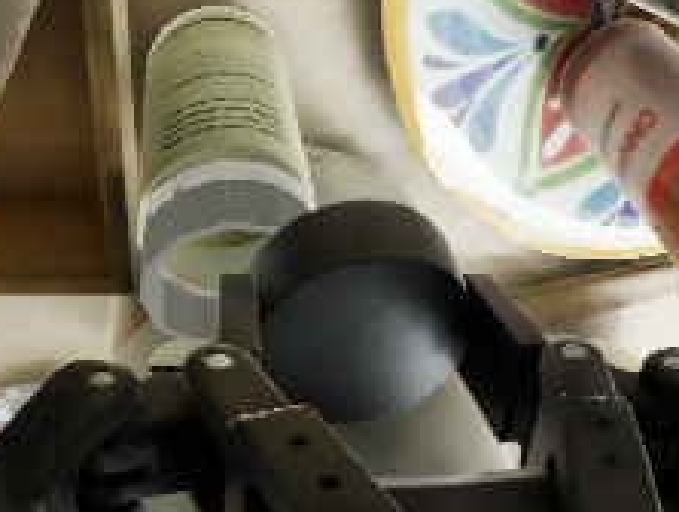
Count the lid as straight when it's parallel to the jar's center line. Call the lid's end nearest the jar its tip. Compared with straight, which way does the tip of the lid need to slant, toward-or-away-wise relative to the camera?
Toward the camera

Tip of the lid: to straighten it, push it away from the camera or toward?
Toward

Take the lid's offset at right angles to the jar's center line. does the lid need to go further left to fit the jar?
yes

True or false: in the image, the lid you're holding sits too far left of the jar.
False
